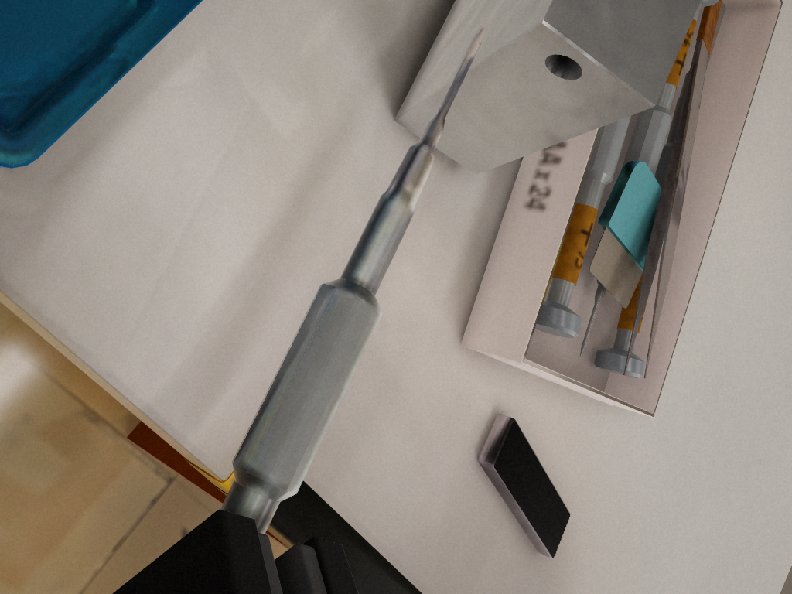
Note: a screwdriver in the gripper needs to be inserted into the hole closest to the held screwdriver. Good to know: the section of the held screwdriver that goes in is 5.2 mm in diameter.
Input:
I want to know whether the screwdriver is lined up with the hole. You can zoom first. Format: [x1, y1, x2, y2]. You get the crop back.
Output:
[370, 0, 700, 330]
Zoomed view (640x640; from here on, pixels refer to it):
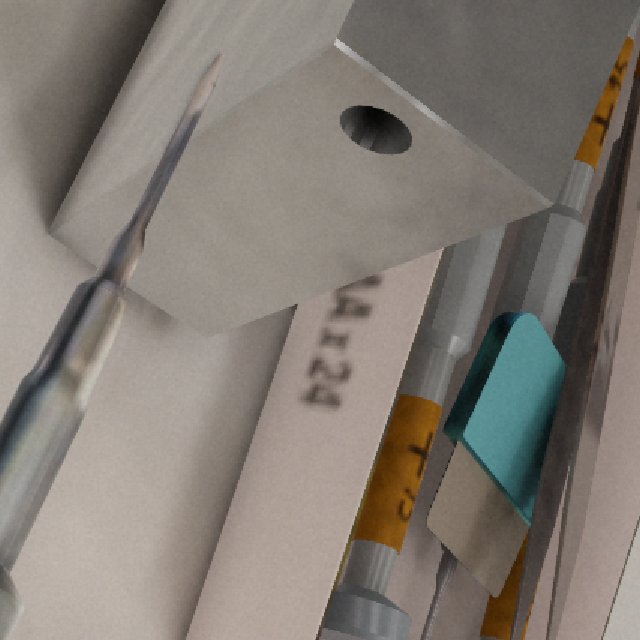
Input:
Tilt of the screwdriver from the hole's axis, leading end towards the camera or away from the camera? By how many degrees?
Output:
0°
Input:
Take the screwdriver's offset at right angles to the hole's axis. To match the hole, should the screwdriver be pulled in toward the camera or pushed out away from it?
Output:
Pushed out
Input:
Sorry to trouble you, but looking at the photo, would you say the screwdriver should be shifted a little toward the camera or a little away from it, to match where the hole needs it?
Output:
away
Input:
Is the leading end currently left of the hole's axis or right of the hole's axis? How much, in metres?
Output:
Left, 0.0160 m
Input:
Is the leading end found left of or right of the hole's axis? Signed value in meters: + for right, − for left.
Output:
-0.0160
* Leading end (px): (221, 55)
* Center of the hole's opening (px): (375, 130)
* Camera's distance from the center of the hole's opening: 14.8 cm
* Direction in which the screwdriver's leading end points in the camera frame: [0.42, -0.89, 0.20]
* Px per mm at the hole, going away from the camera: 6.0
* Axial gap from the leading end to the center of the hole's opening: 0.0014 m
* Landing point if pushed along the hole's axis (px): (227, 43)
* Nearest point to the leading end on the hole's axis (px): (370, 142)
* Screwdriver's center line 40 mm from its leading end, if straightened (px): (35, 429)
